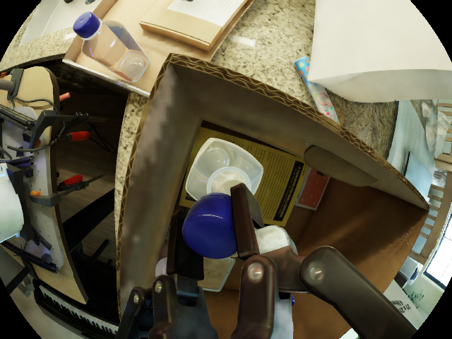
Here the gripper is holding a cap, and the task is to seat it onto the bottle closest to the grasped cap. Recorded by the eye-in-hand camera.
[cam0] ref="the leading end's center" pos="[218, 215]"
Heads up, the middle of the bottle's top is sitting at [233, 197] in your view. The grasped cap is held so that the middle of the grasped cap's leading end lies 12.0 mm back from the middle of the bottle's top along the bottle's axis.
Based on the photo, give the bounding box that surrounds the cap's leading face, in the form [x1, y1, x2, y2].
[193, 191, 245, 234]

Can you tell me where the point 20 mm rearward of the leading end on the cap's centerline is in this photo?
[211, 237]

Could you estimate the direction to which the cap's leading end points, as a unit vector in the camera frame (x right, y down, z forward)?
[0.15, -0.32, 0.93]

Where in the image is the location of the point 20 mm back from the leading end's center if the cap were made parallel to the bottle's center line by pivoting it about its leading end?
[222, 233]

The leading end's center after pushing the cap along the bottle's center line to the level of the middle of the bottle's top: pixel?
[217, 206]

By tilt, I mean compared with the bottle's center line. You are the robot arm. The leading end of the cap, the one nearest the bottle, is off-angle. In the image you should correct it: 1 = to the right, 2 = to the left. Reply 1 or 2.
2

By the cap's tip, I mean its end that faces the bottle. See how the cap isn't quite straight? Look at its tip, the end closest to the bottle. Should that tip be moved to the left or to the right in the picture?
Left

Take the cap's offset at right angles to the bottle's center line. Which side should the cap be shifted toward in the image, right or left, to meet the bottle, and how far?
Right, 11.3 mm

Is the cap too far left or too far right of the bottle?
left

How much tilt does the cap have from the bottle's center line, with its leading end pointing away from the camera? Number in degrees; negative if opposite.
-4

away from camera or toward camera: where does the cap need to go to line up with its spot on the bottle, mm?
toward camera, 2.9 mm

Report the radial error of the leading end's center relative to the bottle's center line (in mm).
11.7 mm
